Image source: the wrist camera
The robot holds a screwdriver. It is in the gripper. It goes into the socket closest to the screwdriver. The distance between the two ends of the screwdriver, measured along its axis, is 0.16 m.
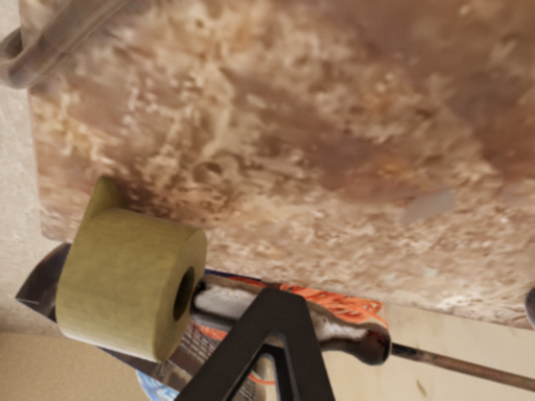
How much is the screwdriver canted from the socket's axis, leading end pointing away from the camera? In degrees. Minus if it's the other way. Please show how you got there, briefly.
If it were straight, the screwdriver would be seen about 77° from end-on
It's seen about 78° from end-on
Its rear end leans 78 - 77 = 1° farther from the camera, so its leading end points closer to the camera
=> -1

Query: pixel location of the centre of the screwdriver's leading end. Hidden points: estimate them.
(193, 295)

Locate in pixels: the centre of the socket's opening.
(184, 293)

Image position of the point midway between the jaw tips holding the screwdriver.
(279, 303)

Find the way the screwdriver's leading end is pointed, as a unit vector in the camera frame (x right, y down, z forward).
[-0.97, -0.23, 0.08]

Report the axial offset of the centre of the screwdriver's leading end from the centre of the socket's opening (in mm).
2.8 mm

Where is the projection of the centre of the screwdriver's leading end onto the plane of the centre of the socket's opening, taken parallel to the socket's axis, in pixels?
(185, 293)
